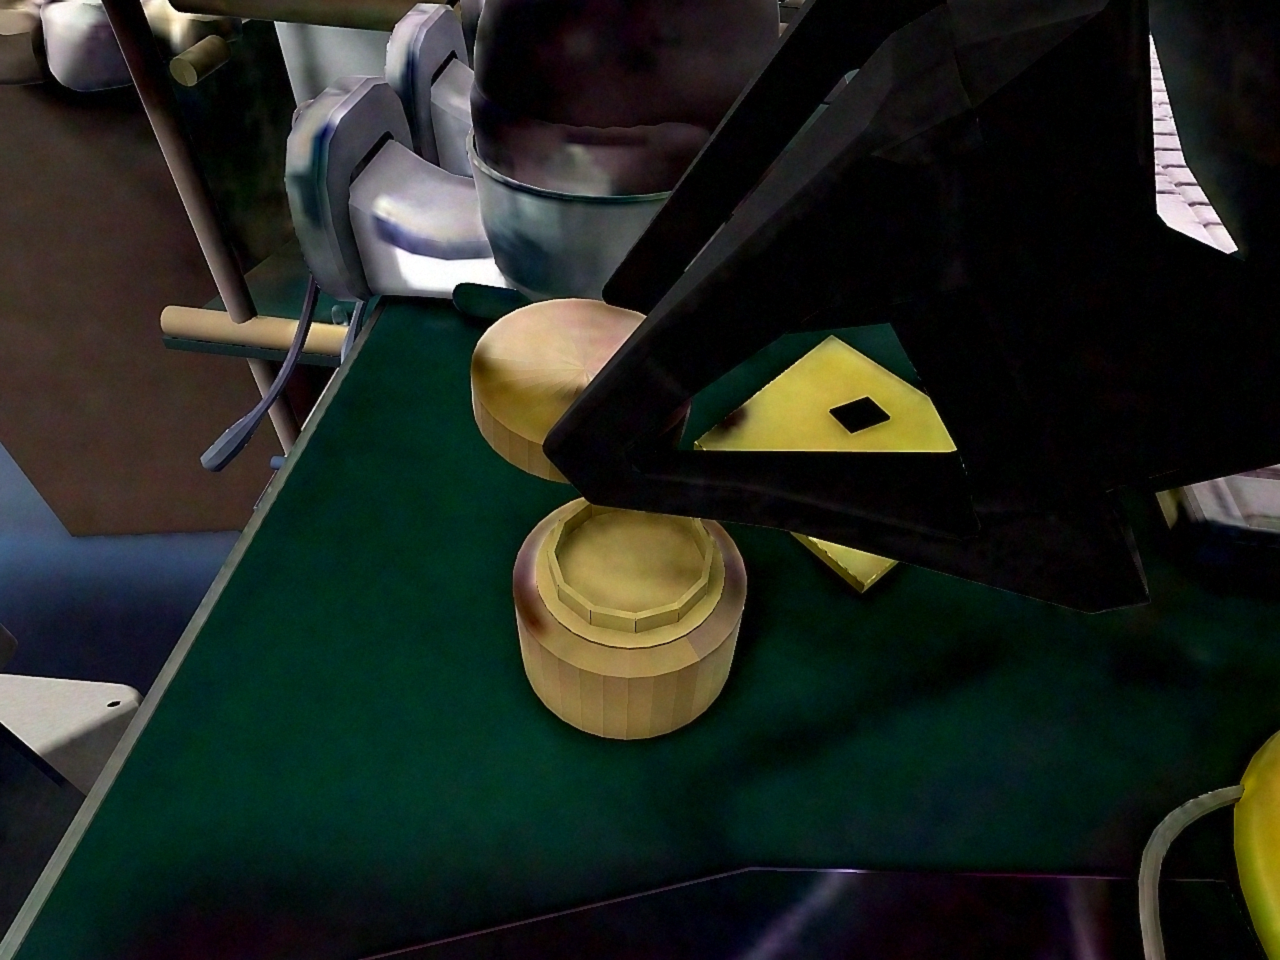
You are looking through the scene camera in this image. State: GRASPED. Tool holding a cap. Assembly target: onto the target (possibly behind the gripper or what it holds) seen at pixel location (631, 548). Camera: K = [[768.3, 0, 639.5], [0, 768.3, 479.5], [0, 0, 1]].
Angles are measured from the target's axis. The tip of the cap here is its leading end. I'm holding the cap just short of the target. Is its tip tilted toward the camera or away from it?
Away from the camera.
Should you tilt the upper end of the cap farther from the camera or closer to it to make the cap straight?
farther
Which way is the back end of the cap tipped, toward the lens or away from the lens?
Toward the lens
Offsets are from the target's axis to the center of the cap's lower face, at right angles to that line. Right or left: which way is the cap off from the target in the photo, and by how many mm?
Left, 10 mm
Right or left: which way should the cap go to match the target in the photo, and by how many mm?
Right, 10 mm
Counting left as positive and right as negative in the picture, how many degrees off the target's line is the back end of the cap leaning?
-5°
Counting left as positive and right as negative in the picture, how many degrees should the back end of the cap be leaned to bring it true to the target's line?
5°
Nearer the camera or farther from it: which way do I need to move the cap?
Nearer the camera.
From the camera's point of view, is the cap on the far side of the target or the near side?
The far side
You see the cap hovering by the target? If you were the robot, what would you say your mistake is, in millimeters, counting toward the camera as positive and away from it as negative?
-10 mm
